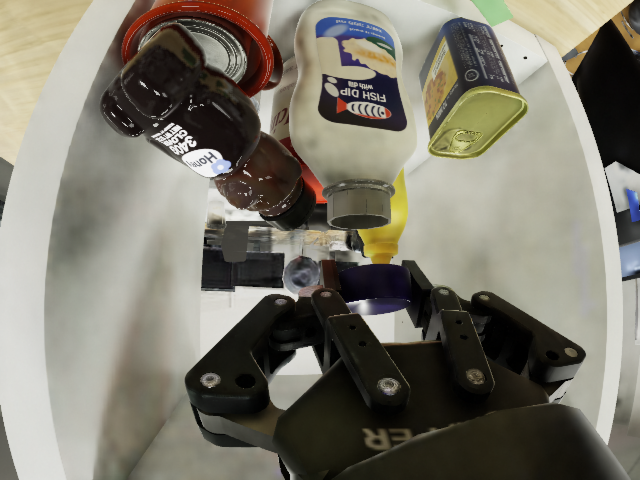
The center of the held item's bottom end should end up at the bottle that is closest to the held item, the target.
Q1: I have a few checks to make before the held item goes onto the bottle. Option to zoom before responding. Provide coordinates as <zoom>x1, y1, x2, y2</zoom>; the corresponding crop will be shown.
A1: <zoom>300, 180, 470, 350</zoom>
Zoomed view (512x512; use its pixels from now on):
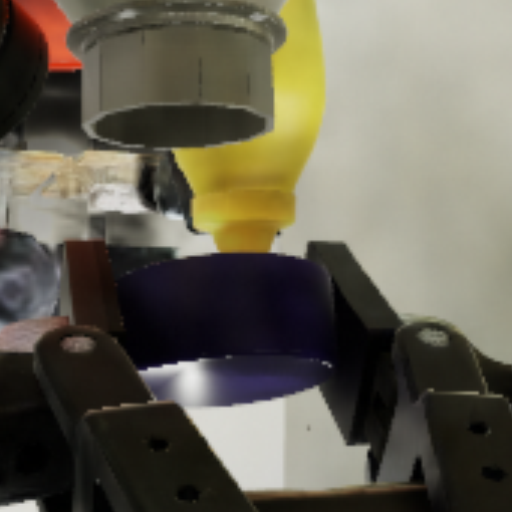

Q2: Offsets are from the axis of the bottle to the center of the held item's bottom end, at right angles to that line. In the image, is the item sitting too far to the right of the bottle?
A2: Yes

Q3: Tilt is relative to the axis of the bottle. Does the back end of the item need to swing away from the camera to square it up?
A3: Yes

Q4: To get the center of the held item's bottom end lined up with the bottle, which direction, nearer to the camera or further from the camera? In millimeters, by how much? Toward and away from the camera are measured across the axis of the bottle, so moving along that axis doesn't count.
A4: Unclear from this view: probably between 5 mm nearer and 5 mm further. I'd look again from closer, or from another side.

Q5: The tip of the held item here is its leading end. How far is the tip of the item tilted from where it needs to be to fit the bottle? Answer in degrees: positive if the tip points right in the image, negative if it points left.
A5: -3°

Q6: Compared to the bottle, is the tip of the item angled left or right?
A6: Left.

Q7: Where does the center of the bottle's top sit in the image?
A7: (179, 128)

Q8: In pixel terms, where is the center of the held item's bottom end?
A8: (215, 291)

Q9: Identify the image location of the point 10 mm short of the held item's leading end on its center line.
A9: (218, 346)

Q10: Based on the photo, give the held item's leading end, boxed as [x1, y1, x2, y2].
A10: [99, 248, 330, 325]

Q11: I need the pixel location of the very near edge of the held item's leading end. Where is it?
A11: (215, 248)

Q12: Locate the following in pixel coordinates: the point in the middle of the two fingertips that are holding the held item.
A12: (201, 286)

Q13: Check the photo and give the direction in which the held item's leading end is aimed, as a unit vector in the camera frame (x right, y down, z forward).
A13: [0.00, -0.90, 0.44]

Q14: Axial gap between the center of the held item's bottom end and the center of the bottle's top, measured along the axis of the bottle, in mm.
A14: 29 mm
